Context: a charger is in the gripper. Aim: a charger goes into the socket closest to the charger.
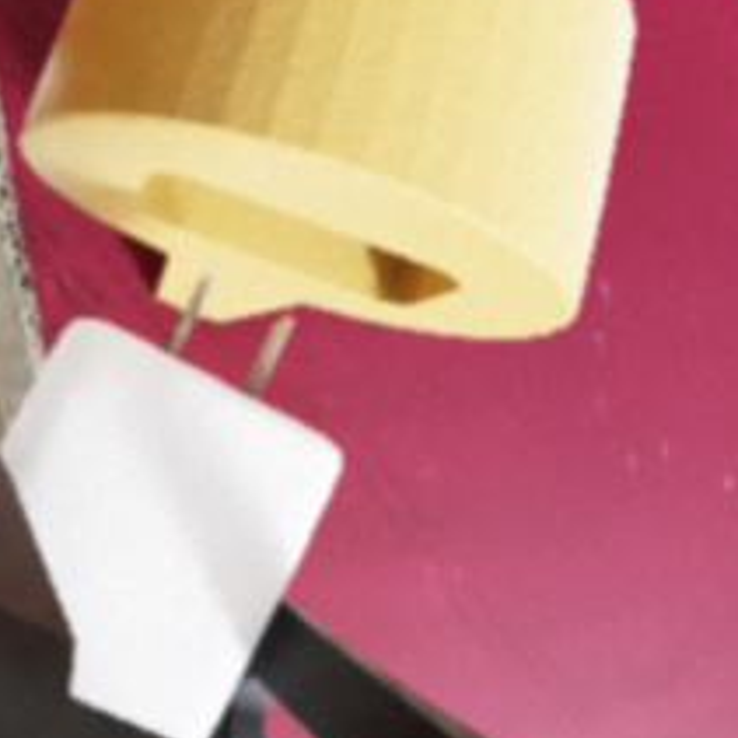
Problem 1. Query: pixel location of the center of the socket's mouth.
(291, 244)
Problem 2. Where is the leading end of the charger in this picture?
(246, 299)
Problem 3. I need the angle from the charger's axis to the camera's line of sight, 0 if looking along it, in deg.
71°
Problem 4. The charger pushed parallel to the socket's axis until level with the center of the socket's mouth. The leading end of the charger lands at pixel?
(267, 236)
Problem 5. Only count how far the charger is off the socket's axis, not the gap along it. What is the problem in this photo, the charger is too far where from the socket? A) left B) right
A
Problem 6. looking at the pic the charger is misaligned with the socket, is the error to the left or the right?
to the left
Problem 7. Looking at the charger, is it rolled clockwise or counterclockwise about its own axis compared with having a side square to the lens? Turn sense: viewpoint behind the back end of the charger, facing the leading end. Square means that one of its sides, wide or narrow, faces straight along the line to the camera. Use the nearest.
Clockwise
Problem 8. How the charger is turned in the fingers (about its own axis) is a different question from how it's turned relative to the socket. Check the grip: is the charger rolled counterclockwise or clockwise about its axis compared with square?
Counterclockwise
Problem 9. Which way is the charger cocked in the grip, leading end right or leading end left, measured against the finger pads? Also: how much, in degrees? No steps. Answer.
Right, 1°
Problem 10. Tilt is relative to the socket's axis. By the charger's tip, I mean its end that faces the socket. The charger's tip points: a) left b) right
b
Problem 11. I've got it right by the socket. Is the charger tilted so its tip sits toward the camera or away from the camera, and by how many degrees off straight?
Tip away from the camera, 9°
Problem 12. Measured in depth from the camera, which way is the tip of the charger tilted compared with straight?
Away from the camera
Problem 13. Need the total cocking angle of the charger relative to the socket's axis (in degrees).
11°
